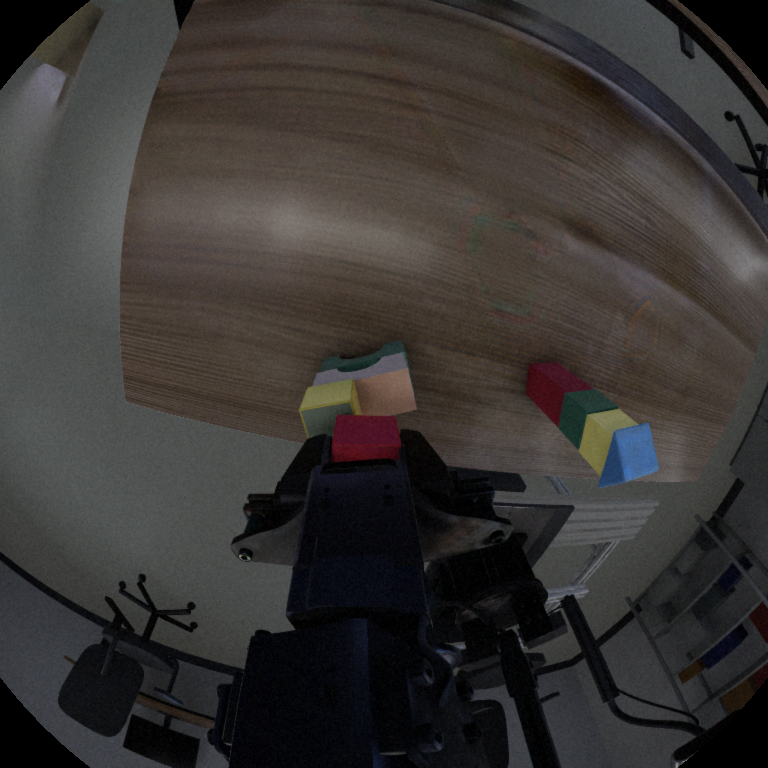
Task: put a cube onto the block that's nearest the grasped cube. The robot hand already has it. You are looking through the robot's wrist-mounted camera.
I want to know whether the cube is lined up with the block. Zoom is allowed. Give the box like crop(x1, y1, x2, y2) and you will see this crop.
crop(240, 330, 460, 550)
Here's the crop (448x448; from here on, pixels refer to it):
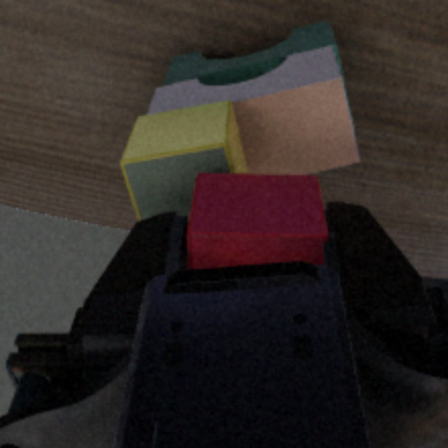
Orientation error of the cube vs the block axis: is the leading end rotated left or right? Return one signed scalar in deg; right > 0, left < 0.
0
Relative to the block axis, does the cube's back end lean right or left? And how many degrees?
0 degrees
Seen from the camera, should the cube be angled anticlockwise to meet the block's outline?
Yes
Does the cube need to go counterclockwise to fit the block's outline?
Yes
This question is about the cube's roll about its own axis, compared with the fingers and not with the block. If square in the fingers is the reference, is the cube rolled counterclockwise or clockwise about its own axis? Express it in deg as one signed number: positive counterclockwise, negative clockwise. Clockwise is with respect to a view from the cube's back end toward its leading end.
-6
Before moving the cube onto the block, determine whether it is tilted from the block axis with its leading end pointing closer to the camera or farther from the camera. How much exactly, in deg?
farther, 2 degrees
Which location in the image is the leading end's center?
[256, 221]
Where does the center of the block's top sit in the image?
[185, 201]
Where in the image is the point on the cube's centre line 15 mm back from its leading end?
[256, 252]
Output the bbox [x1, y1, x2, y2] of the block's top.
[117, 142, 251, 254]
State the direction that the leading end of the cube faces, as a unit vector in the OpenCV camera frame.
[-0.05, -0.36, 0.93]
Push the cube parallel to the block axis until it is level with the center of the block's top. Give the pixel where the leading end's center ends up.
[256, 210]
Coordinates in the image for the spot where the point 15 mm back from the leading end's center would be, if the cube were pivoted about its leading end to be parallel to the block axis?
[256, 254]
